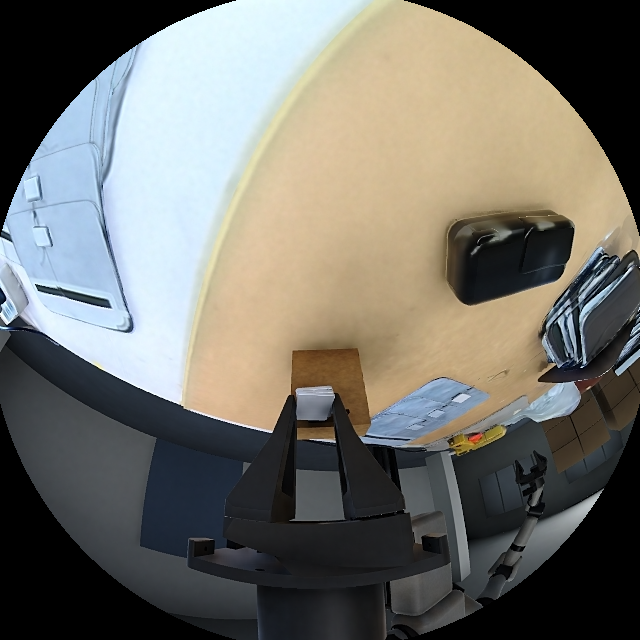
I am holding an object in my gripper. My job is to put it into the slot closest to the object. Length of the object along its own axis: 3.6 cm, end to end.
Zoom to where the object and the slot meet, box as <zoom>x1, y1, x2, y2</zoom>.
<zoom>250, 350, 370, 470</zoom>
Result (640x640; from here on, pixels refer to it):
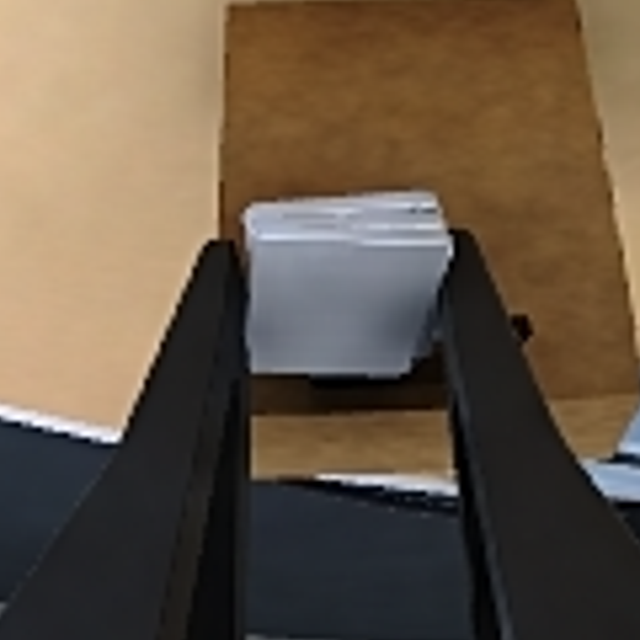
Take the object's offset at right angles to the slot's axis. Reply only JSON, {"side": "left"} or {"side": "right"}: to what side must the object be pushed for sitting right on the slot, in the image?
{"side": "right"}
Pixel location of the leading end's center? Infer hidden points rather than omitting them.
(347,357)
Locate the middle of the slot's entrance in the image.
(422,353)
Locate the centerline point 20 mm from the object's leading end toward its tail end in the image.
(346,283)
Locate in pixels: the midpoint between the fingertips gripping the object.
(340,257)
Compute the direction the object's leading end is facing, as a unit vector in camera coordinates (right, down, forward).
[-0.01, 0.76, 0.65]
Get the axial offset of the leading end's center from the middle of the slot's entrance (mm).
0.1
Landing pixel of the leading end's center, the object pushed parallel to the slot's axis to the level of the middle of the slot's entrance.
(347,357)
